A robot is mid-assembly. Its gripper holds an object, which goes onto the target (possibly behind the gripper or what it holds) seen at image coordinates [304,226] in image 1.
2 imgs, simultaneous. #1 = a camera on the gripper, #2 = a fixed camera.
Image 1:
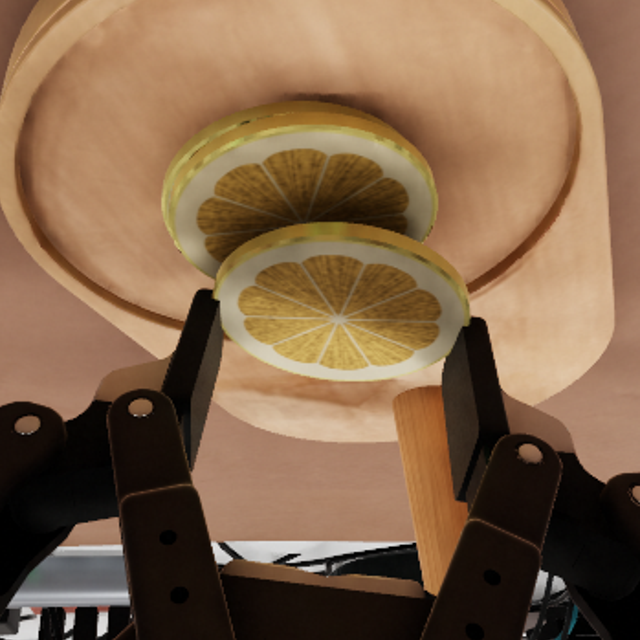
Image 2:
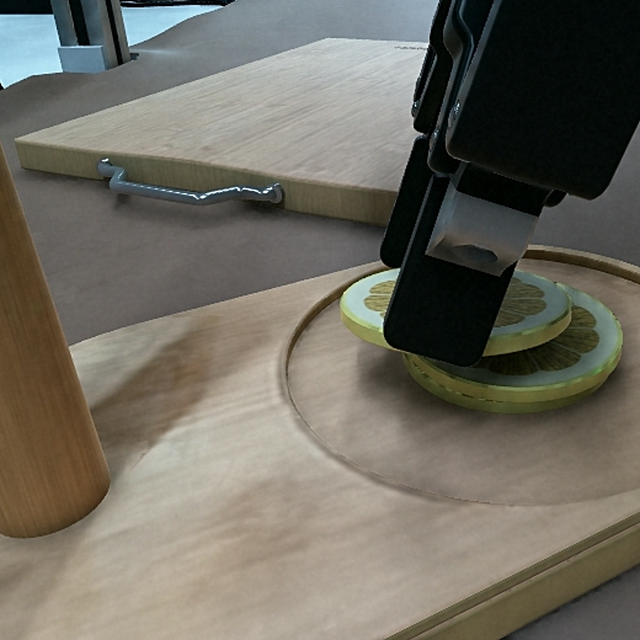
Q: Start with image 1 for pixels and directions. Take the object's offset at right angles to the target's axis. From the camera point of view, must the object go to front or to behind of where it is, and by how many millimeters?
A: To front, 17.4 mm

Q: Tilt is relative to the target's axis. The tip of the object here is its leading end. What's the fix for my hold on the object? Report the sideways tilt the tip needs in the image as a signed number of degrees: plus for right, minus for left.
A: -10°

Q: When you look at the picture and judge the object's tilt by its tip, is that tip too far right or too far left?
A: The tip is too far right.

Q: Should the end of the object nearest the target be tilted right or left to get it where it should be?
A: left

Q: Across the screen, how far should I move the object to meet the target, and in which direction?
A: 6.1 mm to the left

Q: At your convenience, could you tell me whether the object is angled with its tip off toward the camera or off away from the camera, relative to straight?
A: Away

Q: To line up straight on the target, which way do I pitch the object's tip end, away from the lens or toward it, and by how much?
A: Toward the lens, 3°
